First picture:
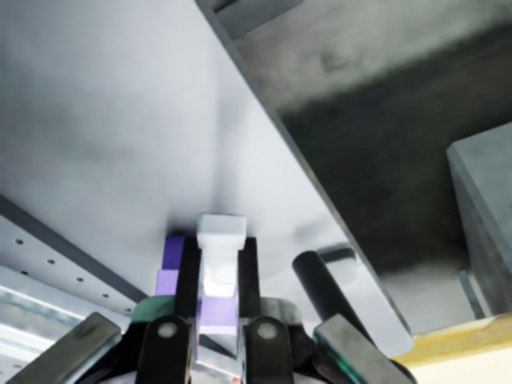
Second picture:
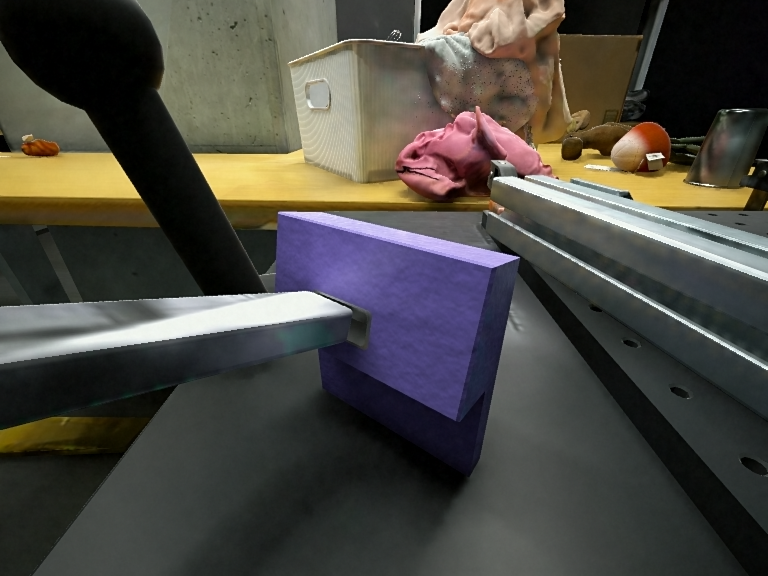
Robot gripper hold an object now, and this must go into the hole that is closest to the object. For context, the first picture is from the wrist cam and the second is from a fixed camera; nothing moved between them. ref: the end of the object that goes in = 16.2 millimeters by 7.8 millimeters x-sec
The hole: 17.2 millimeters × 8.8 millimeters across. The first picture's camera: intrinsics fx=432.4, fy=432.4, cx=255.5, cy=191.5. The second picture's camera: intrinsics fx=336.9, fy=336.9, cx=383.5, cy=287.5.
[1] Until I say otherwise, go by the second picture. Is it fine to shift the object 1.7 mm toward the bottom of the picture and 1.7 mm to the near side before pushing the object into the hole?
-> Not yet. Tilt the object's tail end 7 degrees toward the bottom of the picture and 6 degrees to the far side, pivoting on its leading end. Then make that move, and guide it straight in.
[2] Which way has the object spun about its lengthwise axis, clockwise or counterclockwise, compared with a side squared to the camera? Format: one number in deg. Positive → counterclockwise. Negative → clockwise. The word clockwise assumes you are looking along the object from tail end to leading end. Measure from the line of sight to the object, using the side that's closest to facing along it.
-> -25
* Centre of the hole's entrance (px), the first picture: [215, 288]
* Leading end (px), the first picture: [219, 289]
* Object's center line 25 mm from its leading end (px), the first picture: [220, 281]
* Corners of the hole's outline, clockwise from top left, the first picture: [201, 280], [230, 281], [230, 296], [200, 295]
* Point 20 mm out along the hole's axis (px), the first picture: [216, 276]
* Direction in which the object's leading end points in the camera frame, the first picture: [-0.09, 0.37, 0.92]
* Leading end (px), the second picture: [329, 314]
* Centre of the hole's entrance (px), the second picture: [338, 318]
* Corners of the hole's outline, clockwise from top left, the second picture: [315, 291], [368, 313], [363, 347], [312, 323]
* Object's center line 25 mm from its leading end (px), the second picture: [238, 327]
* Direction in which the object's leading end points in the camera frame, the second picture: [0.53, -0.03, 0.85]
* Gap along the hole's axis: 0.9 mm
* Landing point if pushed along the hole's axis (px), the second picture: [331, 313]
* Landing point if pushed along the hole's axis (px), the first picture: [219, 289]
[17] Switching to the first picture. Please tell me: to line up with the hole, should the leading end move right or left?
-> Left
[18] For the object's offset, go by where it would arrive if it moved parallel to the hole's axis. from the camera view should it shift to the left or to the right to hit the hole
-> to the left
